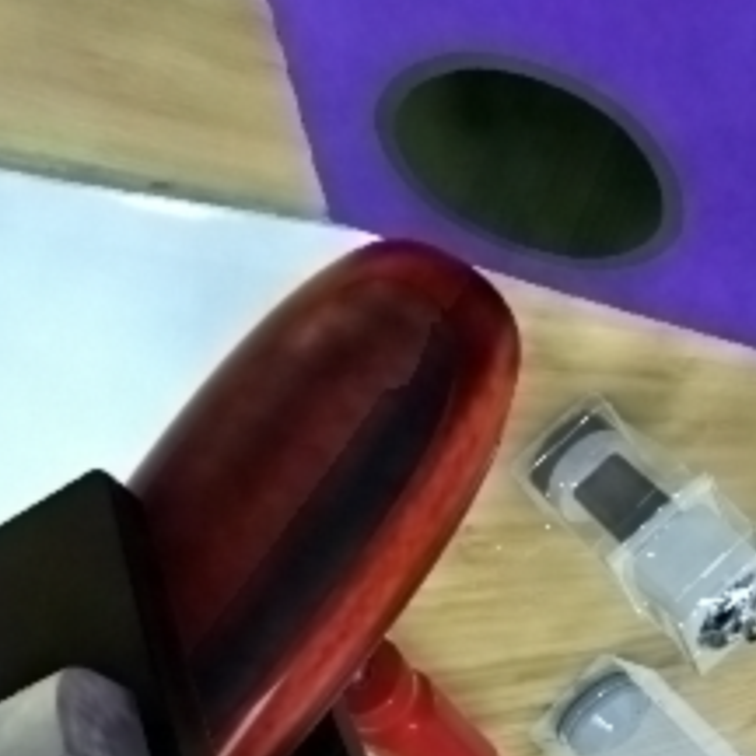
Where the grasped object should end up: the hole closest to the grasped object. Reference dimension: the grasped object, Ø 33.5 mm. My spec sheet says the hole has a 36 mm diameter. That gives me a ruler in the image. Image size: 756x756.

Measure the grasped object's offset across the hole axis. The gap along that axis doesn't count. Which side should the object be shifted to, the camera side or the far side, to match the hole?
The camera side, 6.1 mm.
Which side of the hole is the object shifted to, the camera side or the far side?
The far side, 6.1 mm.
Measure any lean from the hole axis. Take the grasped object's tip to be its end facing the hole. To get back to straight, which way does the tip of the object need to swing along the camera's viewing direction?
Away from the camera
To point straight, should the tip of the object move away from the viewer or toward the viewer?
away
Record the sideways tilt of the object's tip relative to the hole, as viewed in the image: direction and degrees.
Right, 9°
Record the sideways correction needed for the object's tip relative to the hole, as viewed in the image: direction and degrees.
Left, 9°
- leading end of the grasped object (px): [457, 278]
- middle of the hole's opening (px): [526, 171]
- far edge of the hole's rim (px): [494, 236]
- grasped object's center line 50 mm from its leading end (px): [213, 614]
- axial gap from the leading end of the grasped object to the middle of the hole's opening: 14.5 mm
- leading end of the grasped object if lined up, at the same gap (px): [483, 263]
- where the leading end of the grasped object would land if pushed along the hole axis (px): [500, 188]
